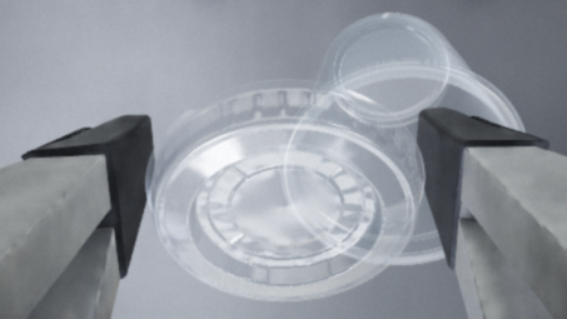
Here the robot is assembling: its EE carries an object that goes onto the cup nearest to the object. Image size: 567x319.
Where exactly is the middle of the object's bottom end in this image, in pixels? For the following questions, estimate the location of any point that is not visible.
(285, 187)
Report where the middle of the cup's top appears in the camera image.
(404, 171)
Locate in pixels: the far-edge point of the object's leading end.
(296, 277)
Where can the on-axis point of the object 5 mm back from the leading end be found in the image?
(286, 209)
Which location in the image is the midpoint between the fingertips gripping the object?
(285, 125)
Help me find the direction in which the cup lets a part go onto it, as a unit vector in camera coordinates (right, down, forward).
[-0.01, -0.48, 0.88]
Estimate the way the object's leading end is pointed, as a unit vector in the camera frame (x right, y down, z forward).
[-0.04, -0.61, 0.79]
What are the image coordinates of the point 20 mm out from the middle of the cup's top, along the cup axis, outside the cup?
(416, 248)
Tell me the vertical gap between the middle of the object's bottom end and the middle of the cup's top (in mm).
4.4
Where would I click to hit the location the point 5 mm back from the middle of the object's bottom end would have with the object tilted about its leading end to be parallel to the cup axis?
(285, 205)
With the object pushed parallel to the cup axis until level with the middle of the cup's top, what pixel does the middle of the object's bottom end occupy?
(286, 171)
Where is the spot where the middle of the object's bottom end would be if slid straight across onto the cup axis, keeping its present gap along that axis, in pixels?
(407, 187)
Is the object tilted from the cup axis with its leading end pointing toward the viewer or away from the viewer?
toward
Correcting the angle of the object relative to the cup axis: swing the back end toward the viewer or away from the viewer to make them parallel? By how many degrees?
9 degrees toward
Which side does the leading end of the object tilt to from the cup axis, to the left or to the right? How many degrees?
1 degree left
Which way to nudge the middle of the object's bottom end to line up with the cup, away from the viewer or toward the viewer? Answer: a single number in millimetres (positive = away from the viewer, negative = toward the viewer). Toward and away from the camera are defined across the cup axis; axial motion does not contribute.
+1.6
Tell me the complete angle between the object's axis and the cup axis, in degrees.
9
